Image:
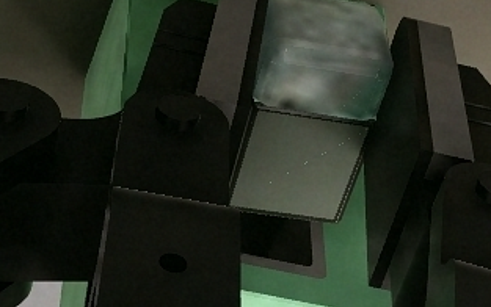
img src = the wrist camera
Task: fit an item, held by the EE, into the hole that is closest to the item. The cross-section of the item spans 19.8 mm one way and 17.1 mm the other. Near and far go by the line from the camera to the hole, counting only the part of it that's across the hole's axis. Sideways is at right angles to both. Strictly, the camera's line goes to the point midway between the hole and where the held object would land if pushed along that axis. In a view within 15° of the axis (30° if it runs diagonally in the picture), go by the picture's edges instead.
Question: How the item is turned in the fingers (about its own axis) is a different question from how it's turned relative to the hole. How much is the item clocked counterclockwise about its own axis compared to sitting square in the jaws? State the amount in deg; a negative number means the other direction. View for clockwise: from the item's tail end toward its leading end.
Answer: 8.7
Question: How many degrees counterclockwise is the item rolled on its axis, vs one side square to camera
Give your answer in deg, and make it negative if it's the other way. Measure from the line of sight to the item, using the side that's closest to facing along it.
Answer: 16.1
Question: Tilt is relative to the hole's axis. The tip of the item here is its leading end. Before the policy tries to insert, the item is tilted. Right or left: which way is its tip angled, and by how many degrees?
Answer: Right, 8.5 degrees
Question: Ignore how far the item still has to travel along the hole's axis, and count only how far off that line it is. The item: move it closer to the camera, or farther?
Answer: Closer
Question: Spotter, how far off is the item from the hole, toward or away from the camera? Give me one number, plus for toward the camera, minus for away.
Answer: -2.1 mm
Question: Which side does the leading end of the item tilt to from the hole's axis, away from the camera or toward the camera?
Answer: Toward
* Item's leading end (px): (276, 183)
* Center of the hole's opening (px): (247, 207)
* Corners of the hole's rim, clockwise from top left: (184, 149), (306, 177), (313, 267), (181, 240)
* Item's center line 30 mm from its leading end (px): (325, 34)
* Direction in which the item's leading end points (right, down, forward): [-0.23, 0.76, 0.61]
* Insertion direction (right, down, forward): [-0.34, 0.66, 0.67]
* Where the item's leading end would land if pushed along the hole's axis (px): (263, 206)
